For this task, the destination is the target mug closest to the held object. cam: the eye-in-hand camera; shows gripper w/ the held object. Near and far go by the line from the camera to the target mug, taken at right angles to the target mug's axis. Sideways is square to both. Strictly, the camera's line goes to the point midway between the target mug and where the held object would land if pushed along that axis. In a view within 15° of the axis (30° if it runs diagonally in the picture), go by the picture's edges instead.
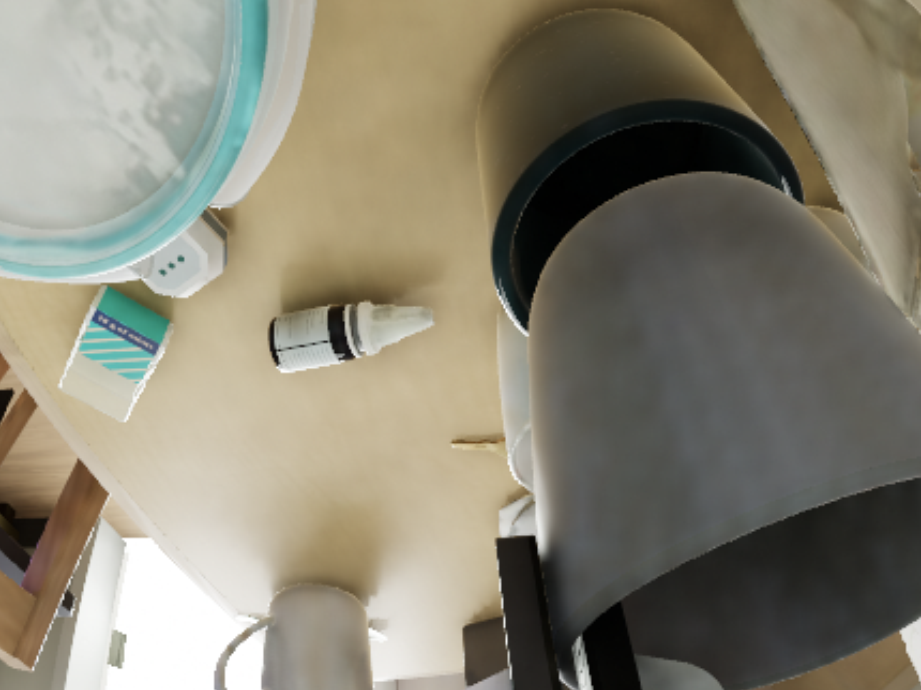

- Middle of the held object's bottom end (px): (682, 302)
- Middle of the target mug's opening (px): (657, 255)
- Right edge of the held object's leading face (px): (819, 243)
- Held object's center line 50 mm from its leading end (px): (748, 464)
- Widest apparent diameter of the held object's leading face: 300 px
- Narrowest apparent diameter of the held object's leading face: 219 px
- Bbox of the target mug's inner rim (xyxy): [509, 121, 793, 360]
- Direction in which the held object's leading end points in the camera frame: [-0.18, -0.65, 0.74]
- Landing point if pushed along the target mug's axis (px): (652, 234)
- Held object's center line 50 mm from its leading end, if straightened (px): (751, 463)
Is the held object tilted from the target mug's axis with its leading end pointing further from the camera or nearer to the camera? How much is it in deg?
0 deg
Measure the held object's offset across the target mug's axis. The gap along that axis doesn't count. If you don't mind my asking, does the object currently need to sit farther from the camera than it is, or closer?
farther
